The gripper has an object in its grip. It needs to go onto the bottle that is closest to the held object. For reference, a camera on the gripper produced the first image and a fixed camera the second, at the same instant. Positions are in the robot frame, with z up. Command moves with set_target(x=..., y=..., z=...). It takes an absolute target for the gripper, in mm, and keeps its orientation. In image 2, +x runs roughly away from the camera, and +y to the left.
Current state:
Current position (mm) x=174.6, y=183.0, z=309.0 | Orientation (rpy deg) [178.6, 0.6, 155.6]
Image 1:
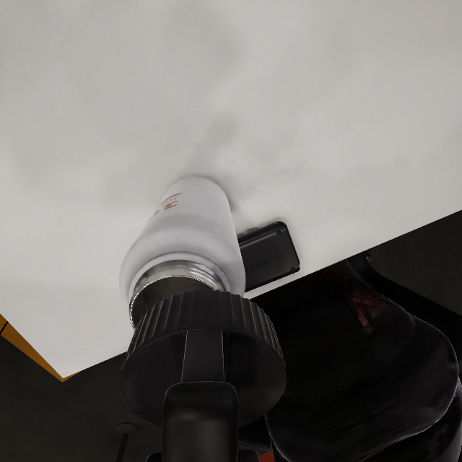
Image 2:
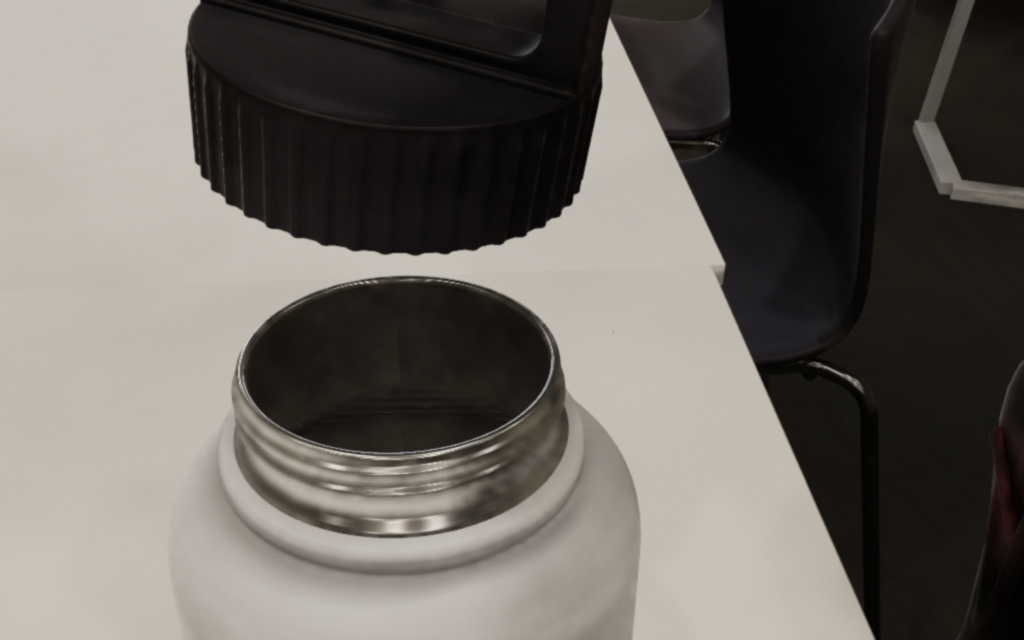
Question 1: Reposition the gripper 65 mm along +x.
set_target(x=239.6, y=183.0, z=309.0)

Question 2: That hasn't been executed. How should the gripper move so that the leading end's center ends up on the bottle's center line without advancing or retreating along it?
set_target(x=156.0, y=182.5, z=309.0)
